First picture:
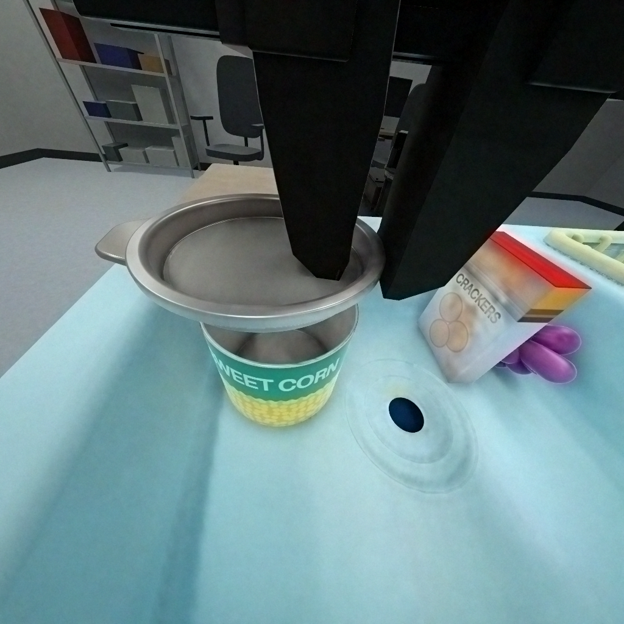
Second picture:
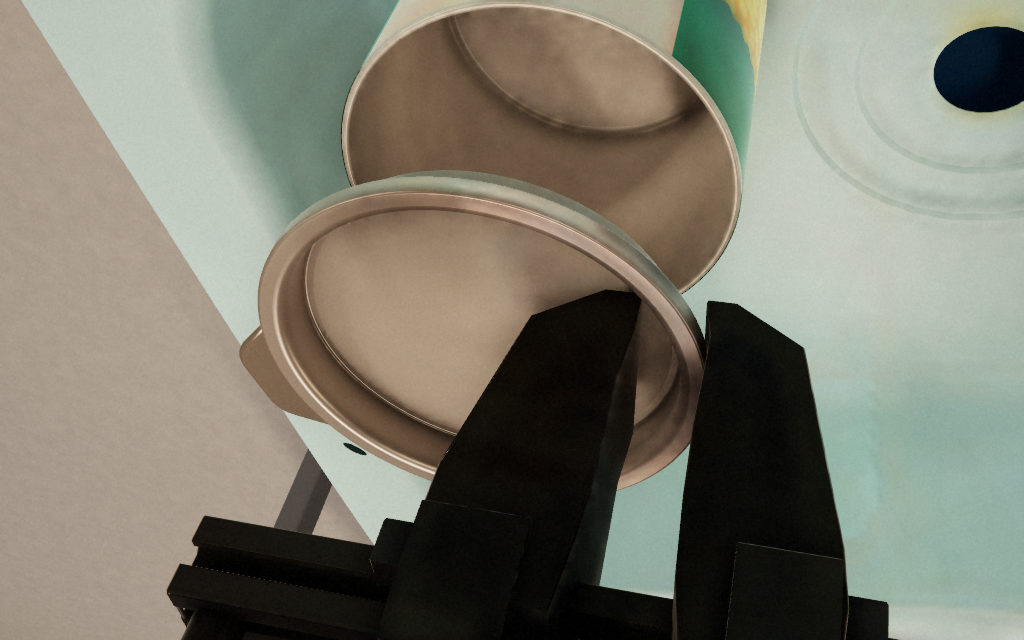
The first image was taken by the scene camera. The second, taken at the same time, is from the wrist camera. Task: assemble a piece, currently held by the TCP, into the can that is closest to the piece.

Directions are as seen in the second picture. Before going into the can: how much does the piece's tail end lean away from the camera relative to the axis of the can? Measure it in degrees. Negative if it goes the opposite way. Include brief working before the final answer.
Leading end at [491, 320]
10 mm back along its center line: [473, 374]
If it were straight, that would be at [474, 374]
The difference has a component of 0.6 px farther from the camera
At about 4.64 px/mm, that's 0.6 / 4.64 = 0.1 mm
Its tail end leans asin(0.1 / 10) = 1° that way, so its leading end points closer to the camera
Answer: 1

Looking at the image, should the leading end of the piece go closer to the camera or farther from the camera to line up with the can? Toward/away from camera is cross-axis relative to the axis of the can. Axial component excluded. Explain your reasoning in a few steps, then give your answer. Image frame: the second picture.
The second picture: leading end at [491, 320], can at [535, 183]
The first picture: leading end at [269, 260], can at [282, 298]
Let g be the gap along the axis, d the offset away from the second picture's camera, and s the offset to the right in the second picture
s ≈ 0.2 mm
In the second picture it looks 20.1 mm out along the axis: 0.66 g + 0.75 d = 20.1
In the first picture it looks 11.1 mm out along the axis: 0.75 g - 0.58 d - 0.32 s = 11.1
Solving: g = 21.2 mm, d = 8.2 mm
Answer: Closer

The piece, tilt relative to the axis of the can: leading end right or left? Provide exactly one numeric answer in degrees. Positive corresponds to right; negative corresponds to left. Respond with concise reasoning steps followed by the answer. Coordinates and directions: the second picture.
Leading end at [491, 320]
10 mm back along its center line: [473, 374]
If it were straight, that would be at [474, 374]
The difference has a component of 0.4 px left
At about 7.46 px/mm, that's 0.4 / 7.46 = 0.1 mm
Its tail end leans asin(0.1 / 10) = 1° that way, so its leading end points right
Answer: 1
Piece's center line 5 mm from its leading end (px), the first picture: [268, 245]
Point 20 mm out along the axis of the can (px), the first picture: [282, 252]
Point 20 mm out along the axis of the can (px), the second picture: [504, 276]
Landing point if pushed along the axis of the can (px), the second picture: [524, 222]
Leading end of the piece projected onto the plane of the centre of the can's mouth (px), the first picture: [272, 312]

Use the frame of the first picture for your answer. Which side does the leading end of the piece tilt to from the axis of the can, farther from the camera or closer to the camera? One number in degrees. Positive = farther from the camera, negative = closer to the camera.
0

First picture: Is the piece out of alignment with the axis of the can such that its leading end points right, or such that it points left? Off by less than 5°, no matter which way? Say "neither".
neither

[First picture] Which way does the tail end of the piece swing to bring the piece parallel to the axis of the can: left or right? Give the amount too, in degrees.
Right, 1°

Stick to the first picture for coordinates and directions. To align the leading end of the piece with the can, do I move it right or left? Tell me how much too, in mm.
Right, 4.0 mm

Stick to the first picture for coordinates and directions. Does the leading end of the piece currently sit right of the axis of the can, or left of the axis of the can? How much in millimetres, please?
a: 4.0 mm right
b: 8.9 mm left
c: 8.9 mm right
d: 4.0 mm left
d
